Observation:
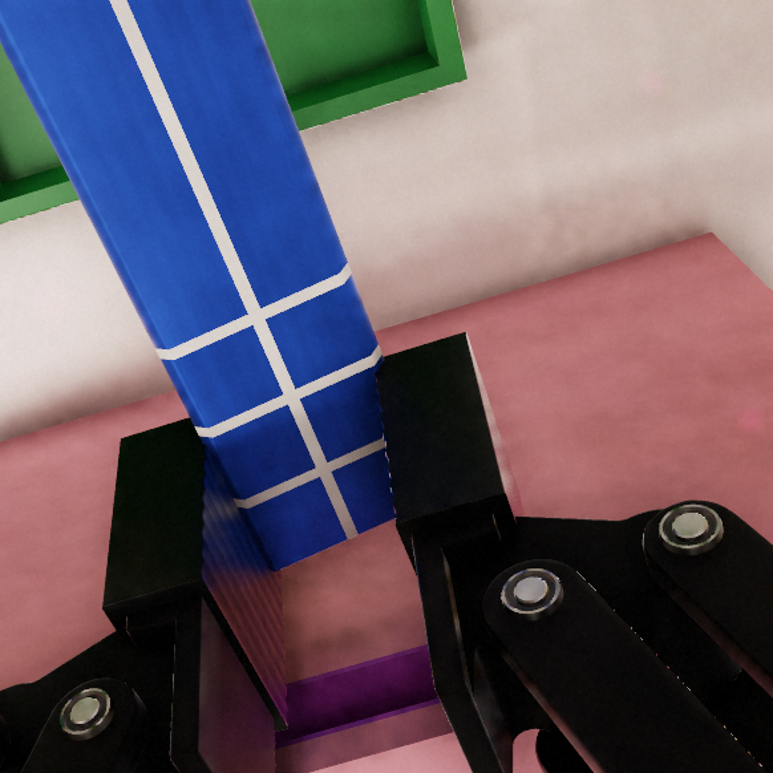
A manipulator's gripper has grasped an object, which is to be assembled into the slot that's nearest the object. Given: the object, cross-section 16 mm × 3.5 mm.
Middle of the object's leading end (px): [350, 532]
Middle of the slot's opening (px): [352, 695]
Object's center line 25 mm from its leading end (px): [251, 306]
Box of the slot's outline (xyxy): [247, 647, 458, 746]
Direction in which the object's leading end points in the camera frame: [0.33, 0.74, 0.59]
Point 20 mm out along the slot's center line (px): [291, 513]
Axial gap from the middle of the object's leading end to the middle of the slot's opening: 10 mm
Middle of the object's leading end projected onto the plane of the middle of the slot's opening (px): [376, 616]
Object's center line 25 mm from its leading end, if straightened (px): [274, 283]

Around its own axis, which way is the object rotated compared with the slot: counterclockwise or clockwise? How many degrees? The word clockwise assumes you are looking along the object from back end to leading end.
6° counterclockwise

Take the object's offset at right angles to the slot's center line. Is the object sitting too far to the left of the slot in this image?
No

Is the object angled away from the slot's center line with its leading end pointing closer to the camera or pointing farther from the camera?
Farther

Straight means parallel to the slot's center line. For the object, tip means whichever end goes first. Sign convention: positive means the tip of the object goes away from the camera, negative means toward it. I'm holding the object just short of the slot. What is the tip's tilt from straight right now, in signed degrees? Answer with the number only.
5

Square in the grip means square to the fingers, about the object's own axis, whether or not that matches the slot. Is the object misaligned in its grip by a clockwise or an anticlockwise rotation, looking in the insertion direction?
Anticlockwise

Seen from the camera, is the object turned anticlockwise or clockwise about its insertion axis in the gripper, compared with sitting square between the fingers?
Anticlockwise

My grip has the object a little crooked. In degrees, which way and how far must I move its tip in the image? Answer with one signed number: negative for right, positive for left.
5°

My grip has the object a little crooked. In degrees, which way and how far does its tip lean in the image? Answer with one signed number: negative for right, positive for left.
-5°

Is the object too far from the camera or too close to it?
Too far from the camera, by 9 mm.

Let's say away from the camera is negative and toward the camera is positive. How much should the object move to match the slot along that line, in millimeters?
+9 mm
